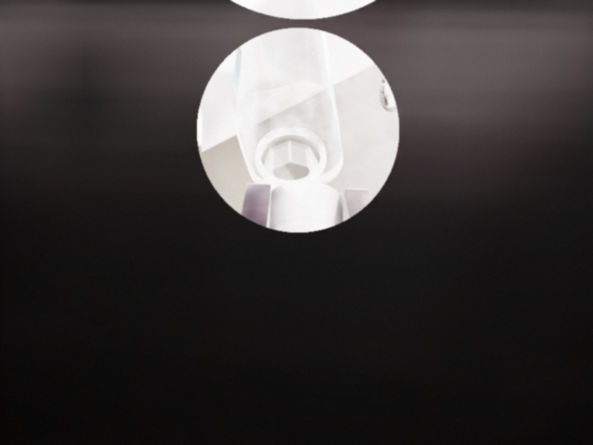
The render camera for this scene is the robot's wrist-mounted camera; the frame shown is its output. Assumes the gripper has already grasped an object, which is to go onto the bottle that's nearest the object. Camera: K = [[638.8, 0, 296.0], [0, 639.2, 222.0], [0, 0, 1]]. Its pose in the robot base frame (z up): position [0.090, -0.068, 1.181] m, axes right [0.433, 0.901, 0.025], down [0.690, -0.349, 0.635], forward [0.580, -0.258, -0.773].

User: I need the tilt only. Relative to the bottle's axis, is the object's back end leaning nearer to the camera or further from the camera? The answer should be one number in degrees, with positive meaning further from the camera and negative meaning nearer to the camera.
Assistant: 16
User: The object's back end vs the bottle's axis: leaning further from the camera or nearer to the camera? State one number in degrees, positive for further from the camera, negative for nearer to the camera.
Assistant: 16
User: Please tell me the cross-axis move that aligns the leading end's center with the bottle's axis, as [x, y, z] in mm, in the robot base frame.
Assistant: [4.0, -5.8, 0.0]
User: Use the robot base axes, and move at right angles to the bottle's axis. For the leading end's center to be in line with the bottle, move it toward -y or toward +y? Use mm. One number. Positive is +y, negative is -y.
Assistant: -5.8
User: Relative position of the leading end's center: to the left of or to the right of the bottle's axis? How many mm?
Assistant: right, 3.7 mm
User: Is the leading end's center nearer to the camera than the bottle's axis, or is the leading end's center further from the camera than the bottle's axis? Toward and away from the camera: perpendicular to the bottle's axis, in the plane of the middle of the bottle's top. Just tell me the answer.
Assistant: nearer
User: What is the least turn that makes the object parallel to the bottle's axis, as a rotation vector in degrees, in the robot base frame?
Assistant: [-9, -13, 0]
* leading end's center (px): (304,204)
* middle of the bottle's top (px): (291,182)
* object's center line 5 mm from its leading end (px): (304,218)
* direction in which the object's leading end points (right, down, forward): [0.01, -0.82, 0.57]
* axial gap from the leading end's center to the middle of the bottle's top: 19.8 mm
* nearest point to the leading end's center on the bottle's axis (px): (292,220)
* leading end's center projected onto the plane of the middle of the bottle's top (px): (302,166)
